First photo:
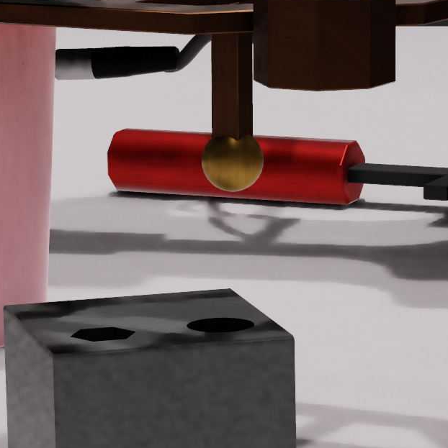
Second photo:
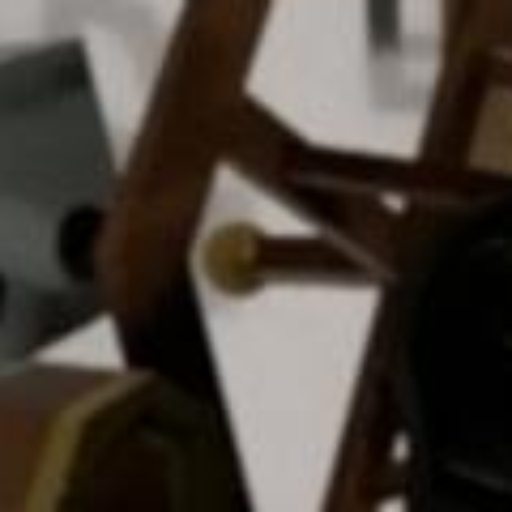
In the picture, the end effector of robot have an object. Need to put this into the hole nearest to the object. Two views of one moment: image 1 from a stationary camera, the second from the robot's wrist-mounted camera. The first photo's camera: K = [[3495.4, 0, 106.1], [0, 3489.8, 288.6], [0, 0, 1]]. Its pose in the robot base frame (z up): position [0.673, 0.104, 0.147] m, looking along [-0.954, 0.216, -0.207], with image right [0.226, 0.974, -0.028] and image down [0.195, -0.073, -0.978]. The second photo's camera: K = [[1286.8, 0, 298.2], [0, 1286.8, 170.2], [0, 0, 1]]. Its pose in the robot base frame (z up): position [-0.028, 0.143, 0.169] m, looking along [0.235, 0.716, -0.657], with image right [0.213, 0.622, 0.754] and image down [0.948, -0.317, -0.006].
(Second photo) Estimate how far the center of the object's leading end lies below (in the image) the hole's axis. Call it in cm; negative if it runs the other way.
+0.15

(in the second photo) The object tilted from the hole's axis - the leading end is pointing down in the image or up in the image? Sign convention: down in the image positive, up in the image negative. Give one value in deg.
+1

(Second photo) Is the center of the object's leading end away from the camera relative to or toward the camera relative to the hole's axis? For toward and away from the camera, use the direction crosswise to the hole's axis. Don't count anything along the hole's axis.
away
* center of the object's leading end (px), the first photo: (232, 191)
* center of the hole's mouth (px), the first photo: (220, 325)
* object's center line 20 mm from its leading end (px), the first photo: (232, 88)
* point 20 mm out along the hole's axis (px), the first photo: (218, 224)
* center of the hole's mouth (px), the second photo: (86, 243)
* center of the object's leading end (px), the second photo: (211, 258)
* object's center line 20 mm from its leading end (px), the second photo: (309, 261)
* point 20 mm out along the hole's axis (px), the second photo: (167, 246)
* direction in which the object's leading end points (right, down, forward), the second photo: [-0.76, 0.03, 0.65]
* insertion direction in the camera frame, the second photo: [-0.75, 0.01, 0.66]
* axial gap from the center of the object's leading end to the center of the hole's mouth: 2.69 cm
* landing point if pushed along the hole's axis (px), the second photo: (100, 252)
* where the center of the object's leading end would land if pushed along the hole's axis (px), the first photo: (235, 326)
